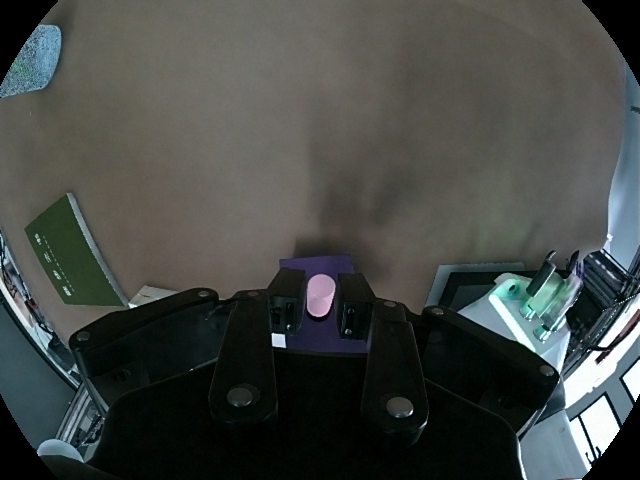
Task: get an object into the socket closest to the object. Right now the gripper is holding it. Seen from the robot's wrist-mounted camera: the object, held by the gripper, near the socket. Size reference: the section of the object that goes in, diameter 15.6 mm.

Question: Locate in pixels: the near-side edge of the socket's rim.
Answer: (316, 321)

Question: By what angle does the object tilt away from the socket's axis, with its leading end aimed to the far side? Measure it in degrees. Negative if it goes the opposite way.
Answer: 1

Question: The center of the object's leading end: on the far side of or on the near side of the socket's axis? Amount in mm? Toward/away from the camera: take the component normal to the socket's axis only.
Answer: Far side, 2.4 mm

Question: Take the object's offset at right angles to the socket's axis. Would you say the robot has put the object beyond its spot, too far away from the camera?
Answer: Yes

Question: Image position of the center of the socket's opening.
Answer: (318, 310)

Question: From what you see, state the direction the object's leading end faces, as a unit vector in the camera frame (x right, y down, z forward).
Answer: [-0.06, 0.58, 0.81]

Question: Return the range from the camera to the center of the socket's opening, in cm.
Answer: 16.7 cm

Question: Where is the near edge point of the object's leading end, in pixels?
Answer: (316, 316)

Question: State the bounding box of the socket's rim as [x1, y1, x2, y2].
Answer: [306, 299, 330, 322]

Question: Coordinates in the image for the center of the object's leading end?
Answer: (318, 305)

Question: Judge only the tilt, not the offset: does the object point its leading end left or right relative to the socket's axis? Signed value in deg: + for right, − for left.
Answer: 0

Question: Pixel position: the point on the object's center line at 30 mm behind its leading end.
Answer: (321, 287)
